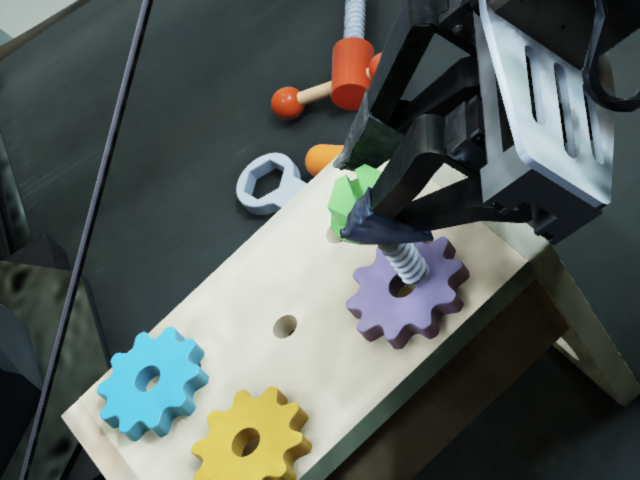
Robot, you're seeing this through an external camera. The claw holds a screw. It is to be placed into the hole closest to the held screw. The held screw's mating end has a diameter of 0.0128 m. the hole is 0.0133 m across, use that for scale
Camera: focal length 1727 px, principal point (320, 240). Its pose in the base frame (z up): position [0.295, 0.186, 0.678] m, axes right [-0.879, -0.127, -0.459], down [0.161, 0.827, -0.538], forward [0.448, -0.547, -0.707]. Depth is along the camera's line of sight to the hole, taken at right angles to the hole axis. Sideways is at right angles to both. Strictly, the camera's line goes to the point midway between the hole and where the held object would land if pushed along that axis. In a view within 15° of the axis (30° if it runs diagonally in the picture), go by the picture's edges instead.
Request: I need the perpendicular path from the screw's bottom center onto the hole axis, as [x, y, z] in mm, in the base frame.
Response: [7.1, 3.2, 0.0]
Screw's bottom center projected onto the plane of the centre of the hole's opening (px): (418, 275)
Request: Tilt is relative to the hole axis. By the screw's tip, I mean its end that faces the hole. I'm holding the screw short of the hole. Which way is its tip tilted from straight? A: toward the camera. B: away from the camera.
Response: A
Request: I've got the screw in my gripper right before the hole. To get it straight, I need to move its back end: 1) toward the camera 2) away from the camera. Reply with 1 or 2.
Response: 1
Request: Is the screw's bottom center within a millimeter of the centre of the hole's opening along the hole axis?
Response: Yes
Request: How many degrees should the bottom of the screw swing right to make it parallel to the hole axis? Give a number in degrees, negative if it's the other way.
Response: 2
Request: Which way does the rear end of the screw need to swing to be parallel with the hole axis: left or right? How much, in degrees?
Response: 2 deg left
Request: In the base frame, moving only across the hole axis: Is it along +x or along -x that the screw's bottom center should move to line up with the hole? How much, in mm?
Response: 7 mm +x
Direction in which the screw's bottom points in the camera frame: [0.44, 0.58, 0.68]
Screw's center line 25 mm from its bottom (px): (393, 239)
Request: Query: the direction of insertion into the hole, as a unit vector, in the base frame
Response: [0.00, 0.00, -1.00]
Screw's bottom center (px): (418, 274)
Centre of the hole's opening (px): (402, 284)
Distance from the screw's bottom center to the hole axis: 8 mm
